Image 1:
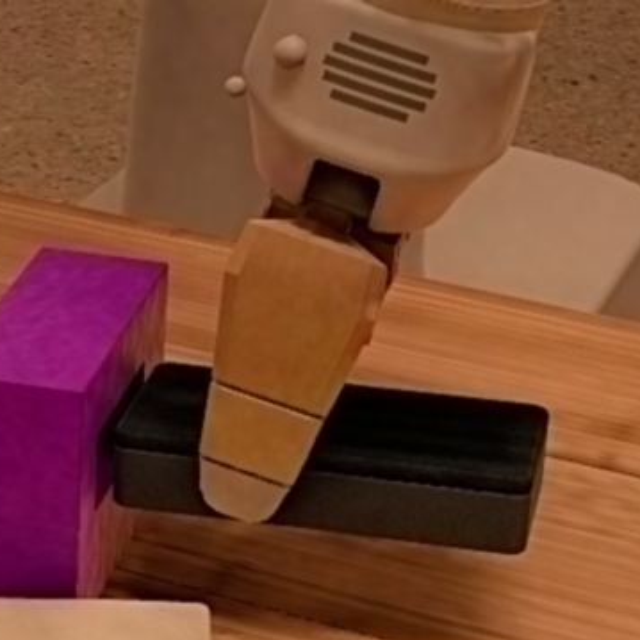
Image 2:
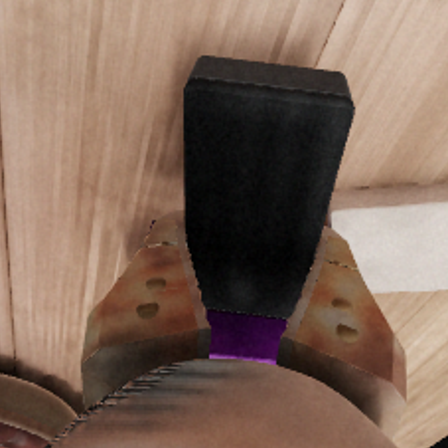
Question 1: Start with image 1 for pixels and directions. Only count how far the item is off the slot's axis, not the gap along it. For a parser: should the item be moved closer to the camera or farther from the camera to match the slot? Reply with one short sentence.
It should be moved farther from the camera.
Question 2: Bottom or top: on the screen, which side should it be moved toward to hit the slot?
bottom
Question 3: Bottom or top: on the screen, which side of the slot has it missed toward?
top
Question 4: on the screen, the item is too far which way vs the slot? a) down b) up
b
